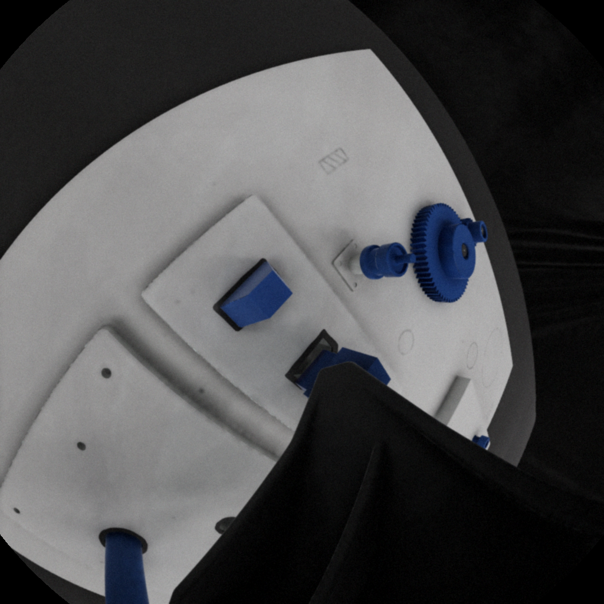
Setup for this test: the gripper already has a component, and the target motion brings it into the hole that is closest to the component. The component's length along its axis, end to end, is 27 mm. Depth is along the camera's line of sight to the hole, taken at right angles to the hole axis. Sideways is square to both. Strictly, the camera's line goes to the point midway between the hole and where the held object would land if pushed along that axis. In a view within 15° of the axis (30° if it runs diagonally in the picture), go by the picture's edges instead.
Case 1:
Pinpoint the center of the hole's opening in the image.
x=316, y=363

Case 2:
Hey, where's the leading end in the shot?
x=315, y=371

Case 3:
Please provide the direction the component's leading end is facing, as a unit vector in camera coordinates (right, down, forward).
[-0.53, -0.07, 0.85]

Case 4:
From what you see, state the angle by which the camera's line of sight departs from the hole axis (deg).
36

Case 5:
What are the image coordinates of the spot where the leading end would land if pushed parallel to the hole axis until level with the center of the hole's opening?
x=312, y=370

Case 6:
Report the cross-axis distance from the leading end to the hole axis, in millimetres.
3.1
